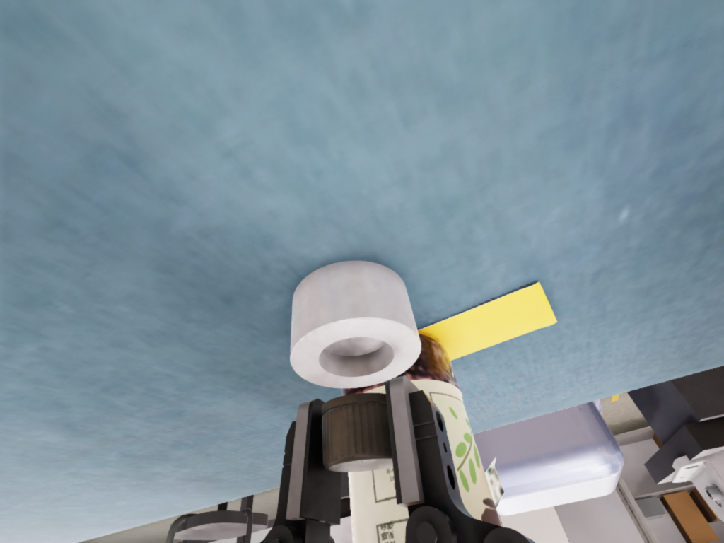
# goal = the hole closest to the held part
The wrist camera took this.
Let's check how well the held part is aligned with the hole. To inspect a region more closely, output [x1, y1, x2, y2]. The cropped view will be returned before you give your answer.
[260, 280, 450, 470]
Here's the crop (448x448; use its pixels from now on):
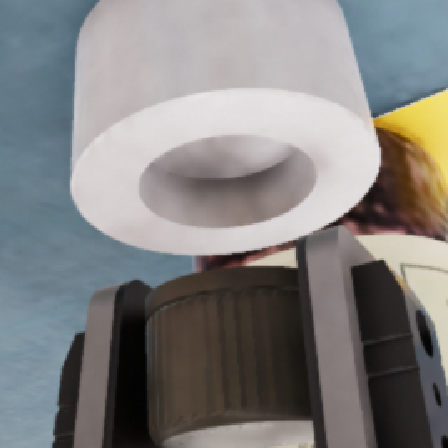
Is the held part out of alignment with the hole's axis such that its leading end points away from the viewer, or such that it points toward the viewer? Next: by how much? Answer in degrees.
7 degrees toward
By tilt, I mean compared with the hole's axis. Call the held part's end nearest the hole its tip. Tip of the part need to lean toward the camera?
No
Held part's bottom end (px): [240, 296]
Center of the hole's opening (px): [228, 185]
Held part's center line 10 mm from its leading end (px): [246, 364]
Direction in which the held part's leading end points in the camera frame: [-0.08, -0.79, 0.61]
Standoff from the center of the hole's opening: 20 mm
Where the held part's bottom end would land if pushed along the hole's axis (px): [227, 184]
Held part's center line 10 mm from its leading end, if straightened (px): [247, 361]
